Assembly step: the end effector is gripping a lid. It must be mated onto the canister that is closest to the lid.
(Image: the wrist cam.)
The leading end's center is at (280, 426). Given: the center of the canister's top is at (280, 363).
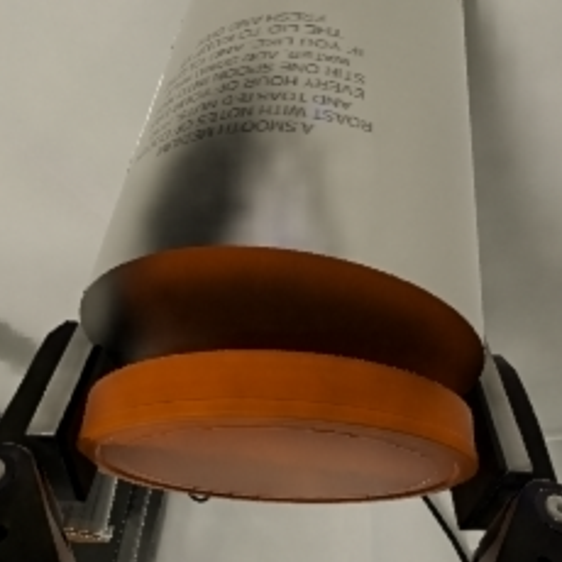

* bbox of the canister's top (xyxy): [79, 246, 486, 425]
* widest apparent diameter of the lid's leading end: 383 px
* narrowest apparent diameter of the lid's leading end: 115 px
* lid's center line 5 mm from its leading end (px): (279, 450)
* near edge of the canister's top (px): (293, 249)
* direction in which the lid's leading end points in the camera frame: [0.04, -0.89, 0.46]
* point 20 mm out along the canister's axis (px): (265, 471)
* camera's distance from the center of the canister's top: 9.7 cm
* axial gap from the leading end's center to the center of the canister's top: 0.70 cm
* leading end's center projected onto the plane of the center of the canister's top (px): (285, 394)
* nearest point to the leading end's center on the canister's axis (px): (275, 399)
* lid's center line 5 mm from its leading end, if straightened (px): (277, 449)

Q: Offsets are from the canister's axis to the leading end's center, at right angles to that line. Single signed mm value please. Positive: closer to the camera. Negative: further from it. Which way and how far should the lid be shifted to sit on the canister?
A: 16.1

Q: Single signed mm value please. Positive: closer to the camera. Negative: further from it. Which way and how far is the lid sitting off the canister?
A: -16.1

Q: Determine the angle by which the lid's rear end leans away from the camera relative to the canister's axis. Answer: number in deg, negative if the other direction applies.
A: +0.2

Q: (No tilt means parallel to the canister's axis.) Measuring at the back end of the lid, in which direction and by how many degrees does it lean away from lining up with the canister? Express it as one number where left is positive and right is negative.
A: -4.1°

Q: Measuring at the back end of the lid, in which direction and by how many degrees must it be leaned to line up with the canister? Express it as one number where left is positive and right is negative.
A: +4.1°
